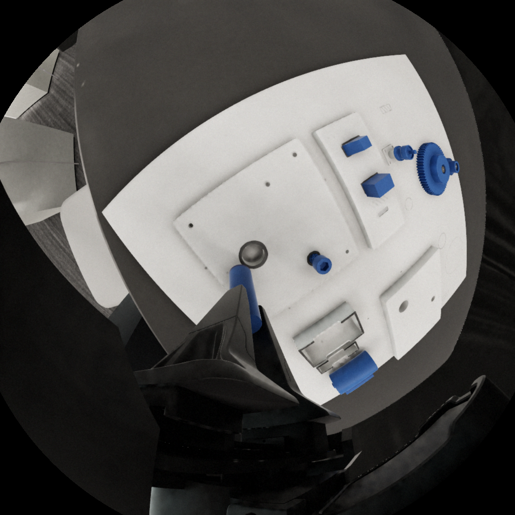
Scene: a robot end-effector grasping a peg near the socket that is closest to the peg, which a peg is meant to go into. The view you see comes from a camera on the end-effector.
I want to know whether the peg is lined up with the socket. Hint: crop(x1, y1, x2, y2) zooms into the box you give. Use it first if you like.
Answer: crop(190, 210, 290, 310)
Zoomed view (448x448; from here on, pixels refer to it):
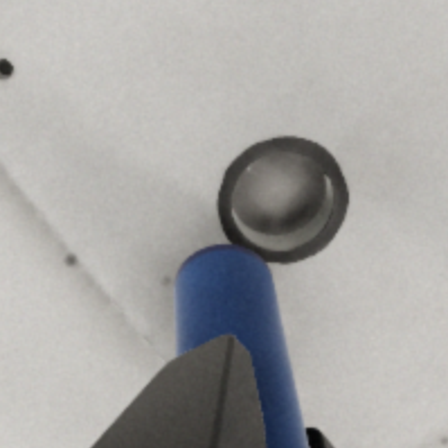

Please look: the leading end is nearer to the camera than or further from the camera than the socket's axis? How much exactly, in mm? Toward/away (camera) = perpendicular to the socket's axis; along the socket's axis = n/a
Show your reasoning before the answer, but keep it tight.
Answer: Leading end at [223, 286], socket at [283, 202]
Gap along the axis ≈ 8.4 mm
Pushed straight in, it lands at [220, 266]
Its miss has a component of 44.9 px further from the camera
Scale that way ≈ 5.66 px/mm
Offset = 44.9 / 5.66 = 7.9 mm
Answer: 7.9 mm further

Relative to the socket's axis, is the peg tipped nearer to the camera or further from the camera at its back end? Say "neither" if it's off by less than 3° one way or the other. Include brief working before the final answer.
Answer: Leading end at [223, 286]
10 mm back along its center line: [228, 321]
If it were straight, that would be at [227, 312]
The difference has a component of 9.9 px further from the camera
At about 6.09 px/mm, that's 9.9 / 6.09 = 1.6 mm
Its back end leans asin(1.6 / 10) = 9° that way, so its leading end points nearer to the camera
Answer: further

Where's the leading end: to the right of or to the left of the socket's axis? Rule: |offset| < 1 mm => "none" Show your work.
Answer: Leading end at [223, 286], socket at [283, 202]
Gap along the axis ≈ 8.4 mm
Pushed straight in, it lands at [220, 266]
Its miss has a component of 78.0 px to the left
Scale that way ≈ 6.0 px/mm
Offset = 78.0 / 6.0 = 13.0 mm
Answer: left
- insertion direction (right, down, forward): [-0.14, -0.31, 0.94]
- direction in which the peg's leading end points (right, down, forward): [-0.14, -0.46, 0.87]
